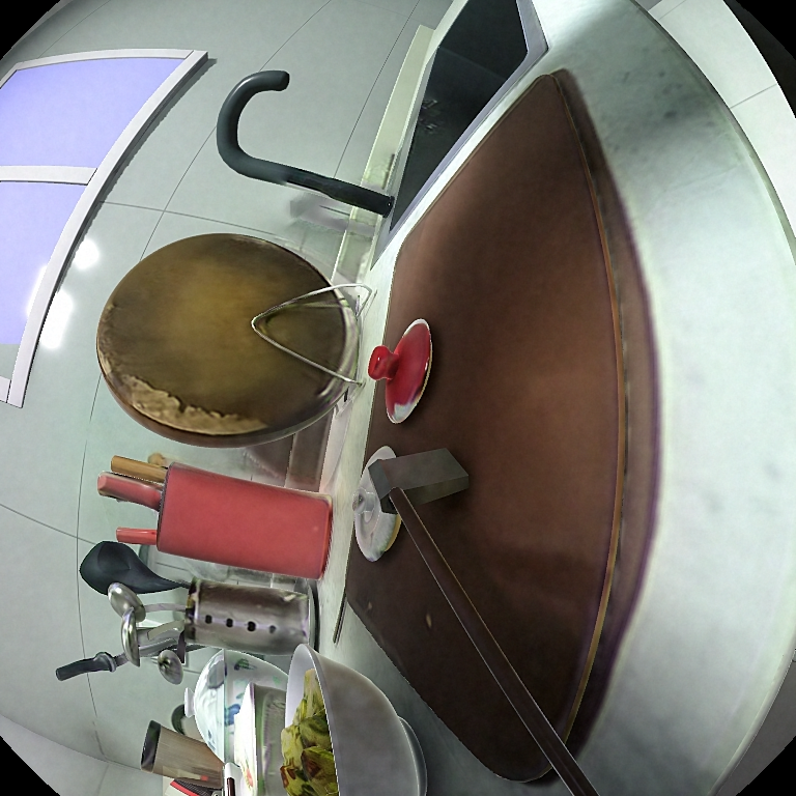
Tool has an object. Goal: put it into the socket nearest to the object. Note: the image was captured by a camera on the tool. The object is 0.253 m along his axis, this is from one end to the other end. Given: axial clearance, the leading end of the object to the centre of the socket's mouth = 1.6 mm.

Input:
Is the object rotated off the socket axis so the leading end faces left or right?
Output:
left
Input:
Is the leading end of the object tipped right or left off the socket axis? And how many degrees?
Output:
2.8° left
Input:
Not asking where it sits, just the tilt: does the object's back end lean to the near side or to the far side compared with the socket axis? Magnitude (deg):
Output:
1.1° to the far side
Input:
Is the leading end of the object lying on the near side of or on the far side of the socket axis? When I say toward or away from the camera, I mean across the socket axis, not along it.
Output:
near side
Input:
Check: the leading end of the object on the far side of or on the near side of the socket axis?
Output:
near side
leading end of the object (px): (394, 490)
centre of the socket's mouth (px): (394, 502)
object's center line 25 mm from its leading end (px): (413, 525)
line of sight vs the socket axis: 38.0°
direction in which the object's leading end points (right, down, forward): [-0.30, -0.31, 0.90]
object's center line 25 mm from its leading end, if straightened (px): (410, 525)
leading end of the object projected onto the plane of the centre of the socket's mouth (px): (393, 488)
